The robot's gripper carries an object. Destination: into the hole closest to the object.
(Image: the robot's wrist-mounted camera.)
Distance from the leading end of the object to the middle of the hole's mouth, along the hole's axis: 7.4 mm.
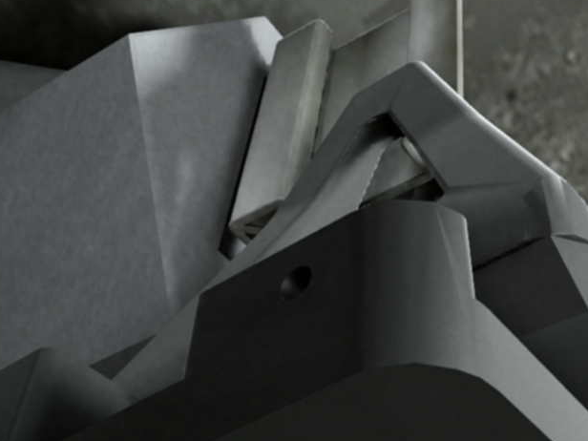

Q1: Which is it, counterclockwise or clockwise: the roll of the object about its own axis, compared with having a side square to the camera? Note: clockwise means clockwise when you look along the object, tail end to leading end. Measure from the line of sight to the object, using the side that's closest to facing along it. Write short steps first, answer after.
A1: Across its leading end, its midline runs from [251, 124] to [389, 263]
Square to the camera, that would run from [276, 96] to [374, 300]
So it's rolled about 35° counterclockwise
=> counterclockwise
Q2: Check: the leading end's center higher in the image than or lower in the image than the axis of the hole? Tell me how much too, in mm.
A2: higher, 4.5 mm
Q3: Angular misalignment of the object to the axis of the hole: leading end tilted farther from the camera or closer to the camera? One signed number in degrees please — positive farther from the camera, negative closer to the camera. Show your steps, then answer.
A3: Leading end at [325, 198]
30 mm back along its center line: [443, 141]
If it were straight, that would be at [445, 139]
The difference has a component of 1.8 px closer to the camera
At about 1.54 px/mm, that's 1.8 / 1.54 = 1.2 mm
Its tail end leans asin(1.2 / 30) = 2° that way, so its leading end points farther from the camera
=> 2
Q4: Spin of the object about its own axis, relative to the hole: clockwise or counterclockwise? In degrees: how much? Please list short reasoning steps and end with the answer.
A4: Across its leading end, its midline runs from [251, 124] to [389, 263]
Matched to the hole, that would run from [252, 121] to [389, 266]
So it's rolled about 2° counterclockwise
=> counterclockwise, 2°
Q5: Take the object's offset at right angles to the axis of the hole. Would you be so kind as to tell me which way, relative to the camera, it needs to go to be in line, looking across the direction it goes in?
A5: Away from the camera
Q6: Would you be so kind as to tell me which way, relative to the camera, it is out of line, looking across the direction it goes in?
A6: Toward the camera
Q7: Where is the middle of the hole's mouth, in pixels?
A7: [314, 226]
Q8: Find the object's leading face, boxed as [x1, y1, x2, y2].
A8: [224, 43, 395, 368]
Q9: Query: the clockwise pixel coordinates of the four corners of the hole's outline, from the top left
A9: [265, 75], [382, 210], [370, 394], [217, 250]
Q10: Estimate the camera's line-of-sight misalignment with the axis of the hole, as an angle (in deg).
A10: 62°
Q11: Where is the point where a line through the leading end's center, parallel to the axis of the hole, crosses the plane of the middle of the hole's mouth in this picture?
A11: [297, 212]
